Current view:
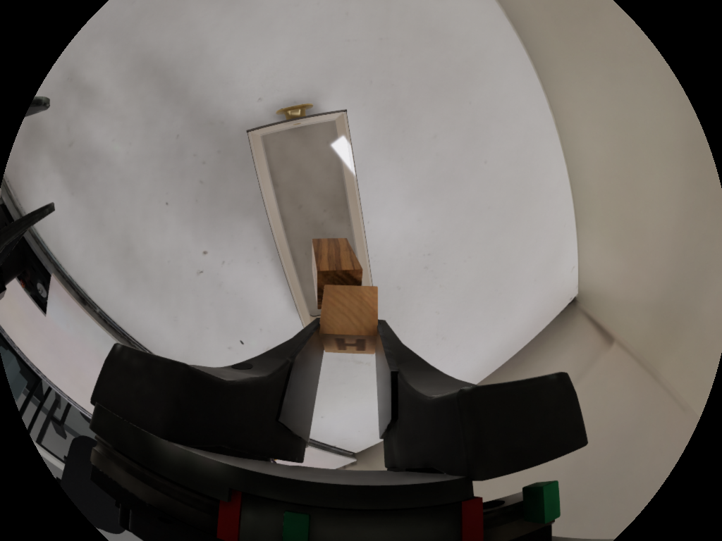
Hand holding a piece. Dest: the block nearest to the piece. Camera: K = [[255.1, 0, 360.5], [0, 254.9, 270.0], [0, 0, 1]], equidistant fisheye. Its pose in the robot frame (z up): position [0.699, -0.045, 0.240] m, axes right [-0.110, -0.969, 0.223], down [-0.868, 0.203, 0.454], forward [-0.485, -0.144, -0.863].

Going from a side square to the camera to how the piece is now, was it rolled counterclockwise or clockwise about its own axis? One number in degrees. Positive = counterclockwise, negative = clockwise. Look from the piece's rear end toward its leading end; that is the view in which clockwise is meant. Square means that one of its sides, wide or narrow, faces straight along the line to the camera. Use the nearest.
3

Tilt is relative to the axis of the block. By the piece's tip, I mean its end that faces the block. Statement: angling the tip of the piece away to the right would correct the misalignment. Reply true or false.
false

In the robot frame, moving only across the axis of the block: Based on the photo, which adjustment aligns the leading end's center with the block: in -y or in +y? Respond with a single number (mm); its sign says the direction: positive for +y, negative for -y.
5.3

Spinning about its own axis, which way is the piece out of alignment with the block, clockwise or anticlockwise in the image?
It's out anticlockwise.

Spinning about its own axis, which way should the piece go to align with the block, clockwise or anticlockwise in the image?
It should go clockwise.

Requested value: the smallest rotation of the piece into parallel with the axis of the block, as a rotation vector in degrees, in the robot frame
[17, 24, 0]

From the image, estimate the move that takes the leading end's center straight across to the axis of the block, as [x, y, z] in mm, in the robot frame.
[-1.8, 5.3, 0.0]

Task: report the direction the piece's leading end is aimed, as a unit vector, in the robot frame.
[0.40, -0.28, -0.87]

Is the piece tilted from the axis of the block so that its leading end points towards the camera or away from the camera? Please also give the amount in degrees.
Towards, 23°

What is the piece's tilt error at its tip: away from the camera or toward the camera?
The tip is off by 23° toward the camera.

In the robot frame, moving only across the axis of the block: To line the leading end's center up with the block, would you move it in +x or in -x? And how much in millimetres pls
-x, 1.8 mm

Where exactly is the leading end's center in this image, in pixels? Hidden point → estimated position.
x=351, y=298

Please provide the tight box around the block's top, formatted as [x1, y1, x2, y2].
[316, 269, 363, 309]

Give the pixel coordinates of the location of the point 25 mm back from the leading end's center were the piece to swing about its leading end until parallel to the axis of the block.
x=361, y=325

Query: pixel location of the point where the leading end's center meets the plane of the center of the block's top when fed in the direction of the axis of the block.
x=347, y=286
